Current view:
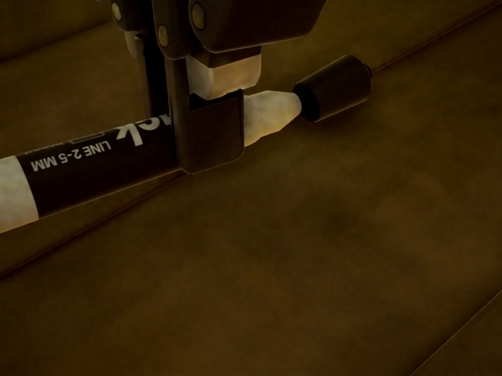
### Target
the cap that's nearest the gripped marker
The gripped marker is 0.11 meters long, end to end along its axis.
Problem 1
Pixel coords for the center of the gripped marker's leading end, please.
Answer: (294, 104)
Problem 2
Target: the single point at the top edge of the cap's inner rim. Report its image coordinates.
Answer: (297, 83)
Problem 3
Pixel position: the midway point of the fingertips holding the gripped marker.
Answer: (195, 150)
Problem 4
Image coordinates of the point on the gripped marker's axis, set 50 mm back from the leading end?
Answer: (167, 143)
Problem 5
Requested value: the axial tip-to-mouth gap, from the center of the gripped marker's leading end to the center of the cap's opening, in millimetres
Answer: 2.7 mm
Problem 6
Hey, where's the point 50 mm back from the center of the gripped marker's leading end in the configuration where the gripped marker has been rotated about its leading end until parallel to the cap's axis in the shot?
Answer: (171, 165)
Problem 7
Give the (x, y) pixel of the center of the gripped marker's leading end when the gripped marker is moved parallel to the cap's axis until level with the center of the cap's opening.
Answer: (300, 101)
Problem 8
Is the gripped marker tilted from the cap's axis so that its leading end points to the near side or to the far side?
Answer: Far side
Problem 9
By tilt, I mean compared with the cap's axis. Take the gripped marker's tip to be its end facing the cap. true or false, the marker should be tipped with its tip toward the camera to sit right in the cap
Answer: true
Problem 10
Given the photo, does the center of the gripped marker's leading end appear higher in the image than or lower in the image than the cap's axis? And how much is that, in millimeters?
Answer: Higher, 1.4 mm
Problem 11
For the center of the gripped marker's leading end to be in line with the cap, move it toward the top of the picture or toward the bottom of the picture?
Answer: Down
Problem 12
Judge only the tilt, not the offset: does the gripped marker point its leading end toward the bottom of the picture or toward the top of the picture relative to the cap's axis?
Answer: Down
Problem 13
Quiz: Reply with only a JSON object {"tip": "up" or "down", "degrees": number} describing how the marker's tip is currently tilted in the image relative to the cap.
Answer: {"tip": "down", "degrees": 7.4}
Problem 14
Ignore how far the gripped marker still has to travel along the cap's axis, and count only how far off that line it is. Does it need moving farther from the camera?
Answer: No.
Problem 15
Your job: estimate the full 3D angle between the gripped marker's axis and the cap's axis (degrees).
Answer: 9.7°
